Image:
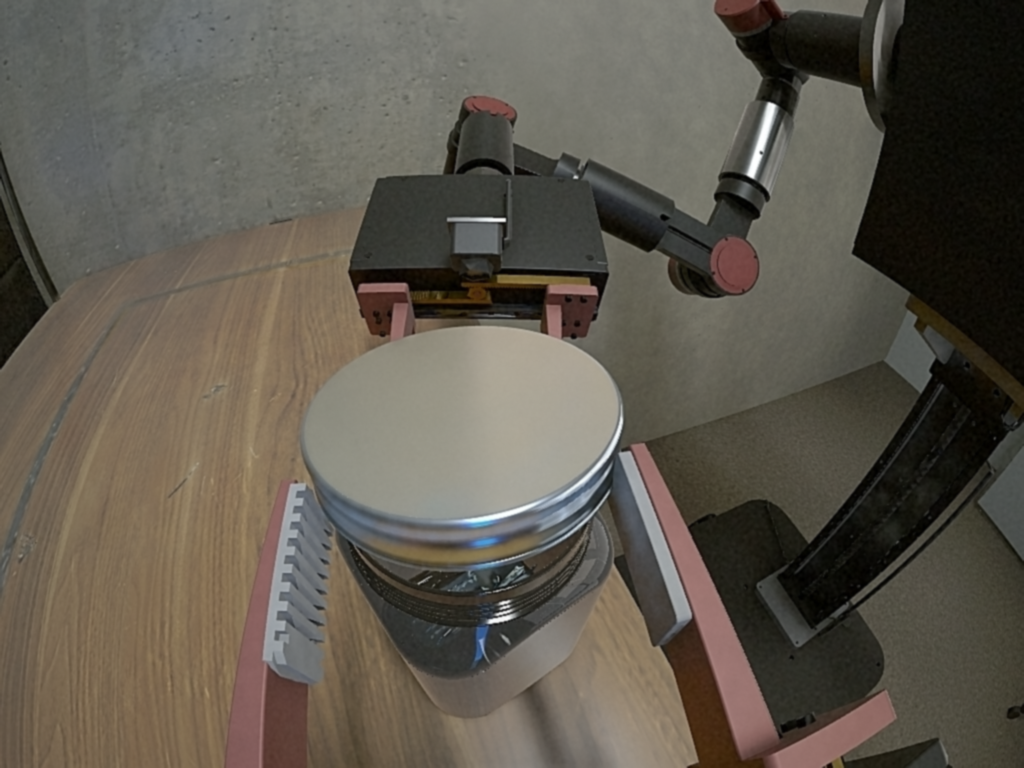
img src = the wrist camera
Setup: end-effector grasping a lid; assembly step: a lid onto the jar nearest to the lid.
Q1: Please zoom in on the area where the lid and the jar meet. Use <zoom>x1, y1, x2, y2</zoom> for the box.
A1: <zoom>270, 230, 740, 700</zoom>
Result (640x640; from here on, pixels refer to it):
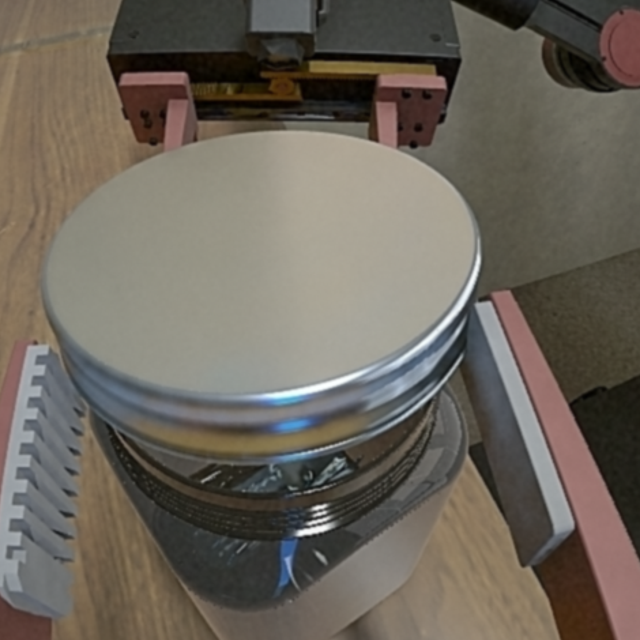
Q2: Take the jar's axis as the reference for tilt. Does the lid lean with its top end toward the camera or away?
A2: away
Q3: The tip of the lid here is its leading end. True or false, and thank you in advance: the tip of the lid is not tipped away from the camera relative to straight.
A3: True
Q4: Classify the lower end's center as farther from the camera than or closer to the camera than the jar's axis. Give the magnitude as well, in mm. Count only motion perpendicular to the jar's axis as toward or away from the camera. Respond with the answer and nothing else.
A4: Closer, 0.3 mm
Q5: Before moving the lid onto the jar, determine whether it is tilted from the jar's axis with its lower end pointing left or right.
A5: Right
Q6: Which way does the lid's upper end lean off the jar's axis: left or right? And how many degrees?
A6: Left, 3°
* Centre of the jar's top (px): x=266, y=335
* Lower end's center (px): x=265, y=292
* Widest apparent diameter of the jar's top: 349 px
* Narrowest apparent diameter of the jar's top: 276 px
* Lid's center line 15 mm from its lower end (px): x=257, y=230
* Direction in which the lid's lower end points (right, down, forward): [0.04, 0.84, 0.55]
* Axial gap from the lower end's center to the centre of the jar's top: 14.0 mm
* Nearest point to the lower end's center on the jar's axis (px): x=263, y=291
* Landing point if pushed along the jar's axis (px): x=267, y=336
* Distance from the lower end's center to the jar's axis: 0.4 mm
